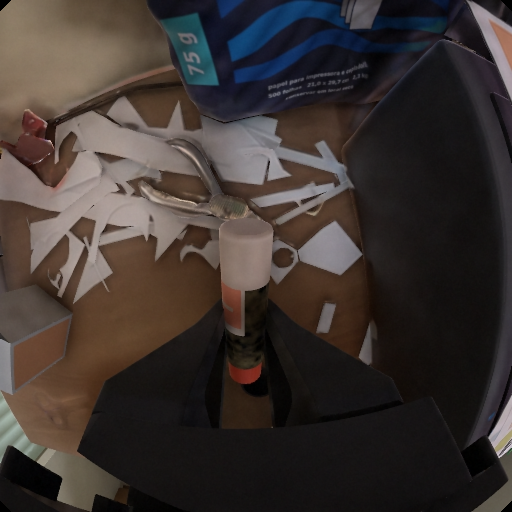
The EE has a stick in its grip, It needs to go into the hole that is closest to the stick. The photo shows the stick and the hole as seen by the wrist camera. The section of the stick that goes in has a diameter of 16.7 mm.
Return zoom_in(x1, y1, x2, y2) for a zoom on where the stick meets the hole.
zoom_in(180, 290, 340, 450)
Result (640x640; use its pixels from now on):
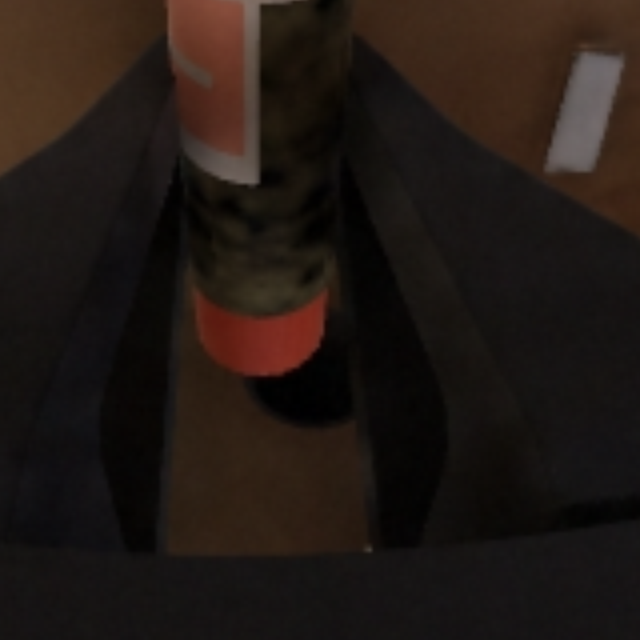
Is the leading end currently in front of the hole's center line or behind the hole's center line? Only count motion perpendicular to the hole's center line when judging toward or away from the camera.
in front
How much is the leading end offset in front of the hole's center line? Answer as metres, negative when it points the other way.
+0.0060
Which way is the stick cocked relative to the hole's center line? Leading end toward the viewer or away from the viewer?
toward
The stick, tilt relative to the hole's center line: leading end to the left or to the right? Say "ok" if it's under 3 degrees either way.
ok
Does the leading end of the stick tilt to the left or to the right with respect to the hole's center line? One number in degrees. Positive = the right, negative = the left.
0
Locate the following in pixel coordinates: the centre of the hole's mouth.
[313, 365]
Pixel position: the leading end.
[260, 327]
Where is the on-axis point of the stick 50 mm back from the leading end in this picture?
[261, 44]
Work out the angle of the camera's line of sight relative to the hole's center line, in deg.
28 degrees
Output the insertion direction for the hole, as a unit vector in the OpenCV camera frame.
[-0.03, 0.84, 0.54]
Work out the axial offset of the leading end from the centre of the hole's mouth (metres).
0.0218 m
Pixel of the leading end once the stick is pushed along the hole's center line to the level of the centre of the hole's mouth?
[260, 396]
